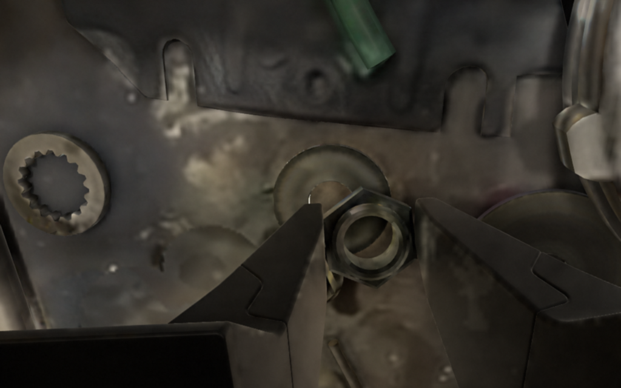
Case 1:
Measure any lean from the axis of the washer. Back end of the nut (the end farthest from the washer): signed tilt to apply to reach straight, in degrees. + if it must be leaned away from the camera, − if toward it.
12°
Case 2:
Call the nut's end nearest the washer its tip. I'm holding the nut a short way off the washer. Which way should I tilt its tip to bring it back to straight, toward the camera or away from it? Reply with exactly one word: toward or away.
toward
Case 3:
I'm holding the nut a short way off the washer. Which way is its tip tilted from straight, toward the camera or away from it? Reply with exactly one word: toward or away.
away
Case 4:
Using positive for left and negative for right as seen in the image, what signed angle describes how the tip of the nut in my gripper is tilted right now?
4°
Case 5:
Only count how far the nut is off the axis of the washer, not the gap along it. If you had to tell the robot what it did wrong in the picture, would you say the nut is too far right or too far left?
I'd say it's too far right.
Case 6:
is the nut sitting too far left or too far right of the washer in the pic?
too far right
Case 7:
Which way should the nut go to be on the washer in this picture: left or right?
left
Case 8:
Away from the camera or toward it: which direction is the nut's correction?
Toward the camera.
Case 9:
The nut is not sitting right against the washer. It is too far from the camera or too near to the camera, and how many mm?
Too far from the camera, by 4.3 mm.
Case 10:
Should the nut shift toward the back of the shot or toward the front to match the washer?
Toward the front
